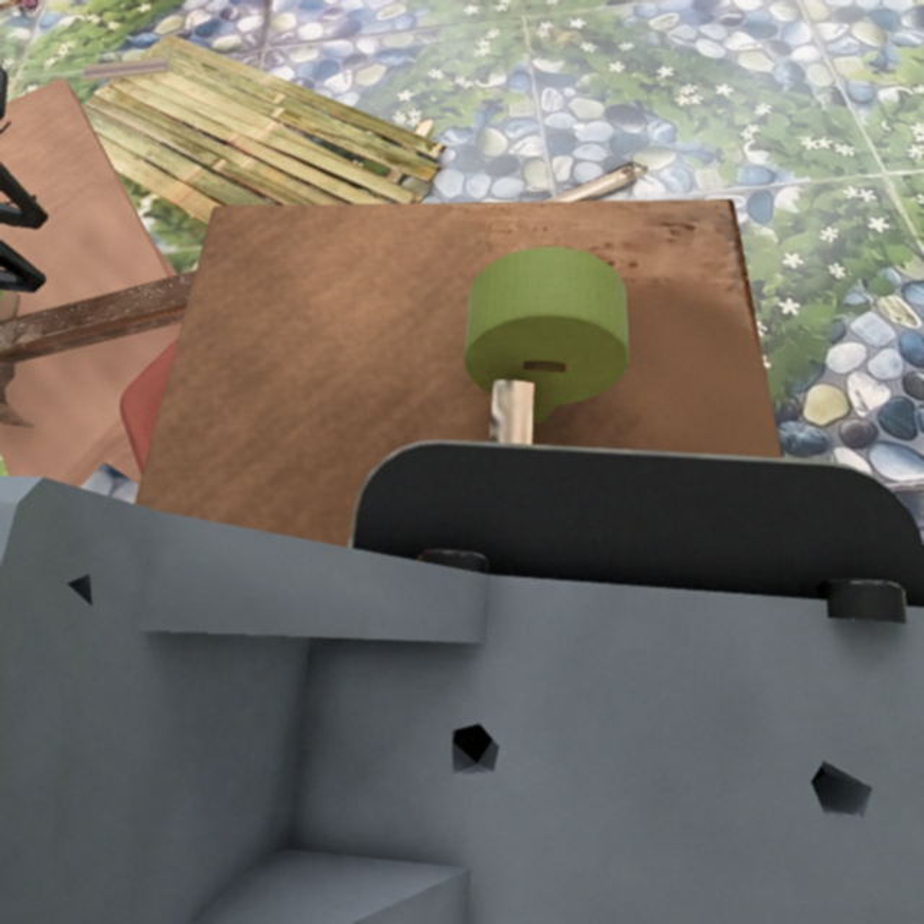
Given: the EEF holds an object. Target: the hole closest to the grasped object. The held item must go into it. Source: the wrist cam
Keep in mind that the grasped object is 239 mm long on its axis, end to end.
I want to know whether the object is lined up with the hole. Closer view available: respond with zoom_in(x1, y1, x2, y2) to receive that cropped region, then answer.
zoom_in(440, 320, 610, 490)
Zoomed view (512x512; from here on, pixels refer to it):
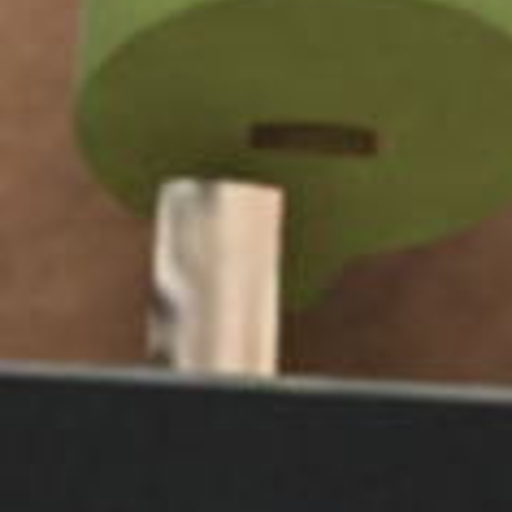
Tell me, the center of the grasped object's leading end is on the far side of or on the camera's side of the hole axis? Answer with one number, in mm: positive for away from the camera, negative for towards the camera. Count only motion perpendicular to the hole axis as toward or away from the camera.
2.5
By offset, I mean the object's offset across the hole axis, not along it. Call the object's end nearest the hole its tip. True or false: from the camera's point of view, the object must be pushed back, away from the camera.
False
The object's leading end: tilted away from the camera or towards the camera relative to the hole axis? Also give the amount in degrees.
0°
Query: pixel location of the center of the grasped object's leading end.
[220, 194]
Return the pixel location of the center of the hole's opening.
[314, 137]
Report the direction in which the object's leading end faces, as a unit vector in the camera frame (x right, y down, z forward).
[0.07, -0.91, 0.40]
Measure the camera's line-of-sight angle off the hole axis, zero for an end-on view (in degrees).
57
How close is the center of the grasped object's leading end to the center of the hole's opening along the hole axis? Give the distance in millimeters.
5.4 mm
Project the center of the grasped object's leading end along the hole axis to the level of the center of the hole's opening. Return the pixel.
[221, 149]
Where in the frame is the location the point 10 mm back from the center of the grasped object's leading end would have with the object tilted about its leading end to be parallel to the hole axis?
[216, 279]
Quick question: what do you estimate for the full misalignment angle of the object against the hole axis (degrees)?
1
